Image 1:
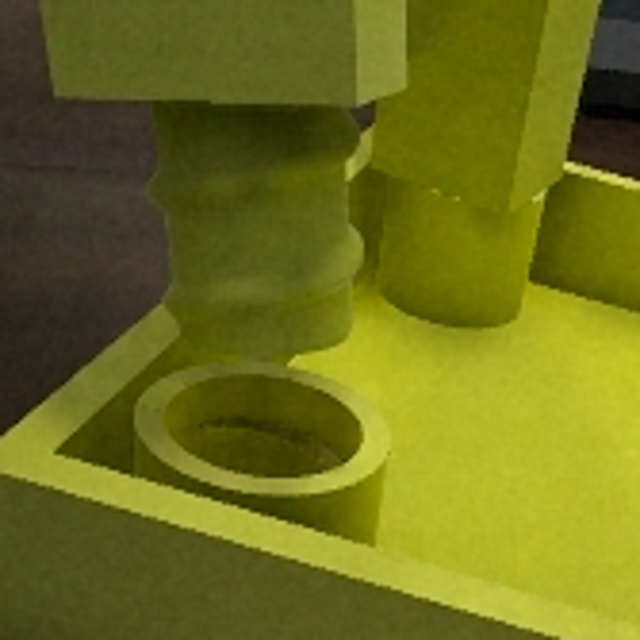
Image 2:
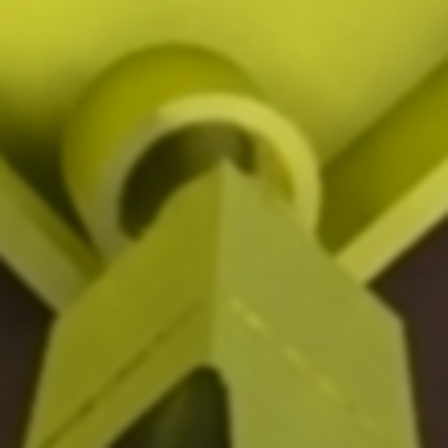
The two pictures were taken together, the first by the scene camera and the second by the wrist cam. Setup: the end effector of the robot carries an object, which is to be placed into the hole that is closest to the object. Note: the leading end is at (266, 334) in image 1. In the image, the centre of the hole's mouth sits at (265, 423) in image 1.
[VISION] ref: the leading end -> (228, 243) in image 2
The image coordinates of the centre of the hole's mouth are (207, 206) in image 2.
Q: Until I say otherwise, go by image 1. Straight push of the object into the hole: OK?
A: No. Tilt the object's rear end 8 deg right and 12 deg toward the camera, pivoting on its leading end. Then slide it straight in.
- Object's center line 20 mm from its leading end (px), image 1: (251, 147)
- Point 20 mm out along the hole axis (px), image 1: (275, 268)
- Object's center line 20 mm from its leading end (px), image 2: (225, 304)
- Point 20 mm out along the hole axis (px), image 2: (241, 259)
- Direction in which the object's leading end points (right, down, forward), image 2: [0.08, -0.45, 0.89]
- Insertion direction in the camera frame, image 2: [-0.17, -0.43, 0.89]
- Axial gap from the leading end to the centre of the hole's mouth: 12.1 mm
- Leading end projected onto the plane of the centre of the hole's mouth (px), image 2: (208, 211)
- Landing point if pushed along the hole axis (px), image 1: (261, 425)
